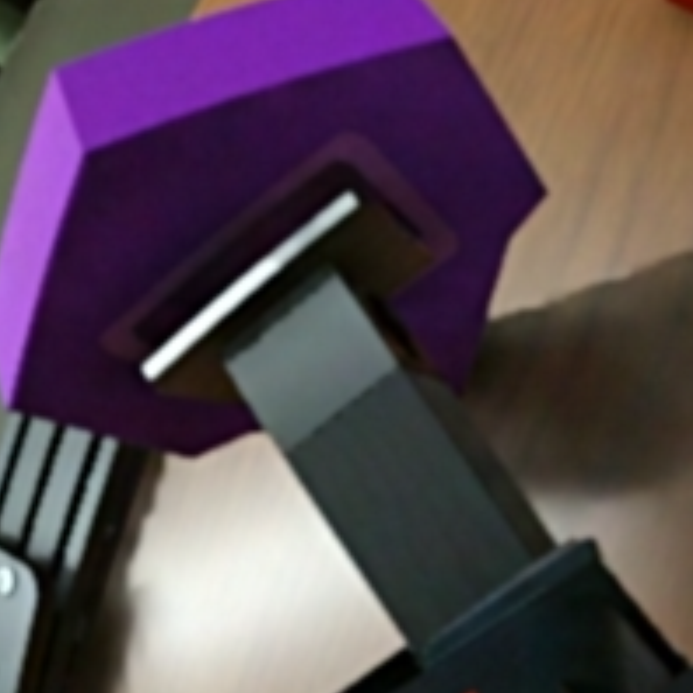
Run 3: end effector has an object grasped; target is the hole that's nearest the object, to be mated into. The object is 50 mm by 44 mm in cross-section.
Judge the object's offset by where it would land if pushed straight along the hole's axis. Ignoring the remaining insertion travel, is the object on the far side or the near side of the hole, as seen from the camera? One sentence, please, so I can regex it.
It is on the near side.

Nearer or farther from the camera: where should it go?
farther

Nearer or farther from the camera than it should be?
nearer

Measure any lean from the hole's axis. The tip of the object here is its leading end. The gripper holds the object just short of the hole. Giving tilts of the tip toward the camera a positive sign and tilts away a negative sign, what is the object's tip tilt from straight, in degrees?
+10°

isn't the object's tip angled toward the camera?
yes

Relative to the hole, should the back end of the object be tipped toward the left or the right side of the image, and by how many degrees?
Toward the left side, 5 degrees

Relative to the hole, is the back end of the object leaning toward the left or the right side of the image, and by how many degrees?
Toward the right side, 5 degrees

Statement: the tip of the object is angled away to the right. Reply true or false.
false

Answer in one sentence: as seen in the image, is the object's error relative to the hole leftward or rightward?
Its error is leftward.

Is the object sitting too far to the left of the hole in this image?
Yes
